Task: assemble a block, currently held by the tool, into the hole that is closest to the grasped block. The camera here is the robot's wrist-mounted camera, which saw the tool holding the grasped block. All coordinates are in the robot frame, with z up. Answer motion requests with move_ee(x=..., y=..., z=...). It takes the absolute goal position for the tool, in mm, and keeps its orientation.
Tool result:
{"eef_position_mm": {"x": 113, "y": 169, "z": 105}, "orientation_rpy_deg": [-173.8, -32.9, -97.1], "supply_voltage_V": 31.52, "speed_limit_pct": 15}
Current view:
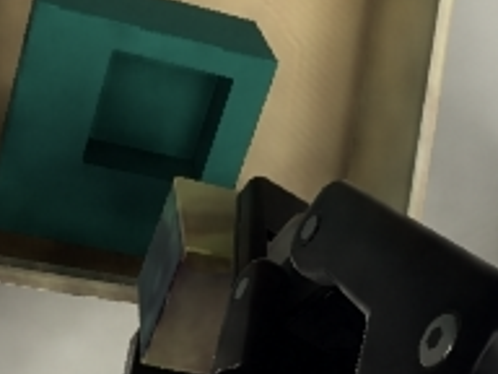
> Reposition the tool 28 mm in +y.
move_ee(x=113, y=197, z=105)
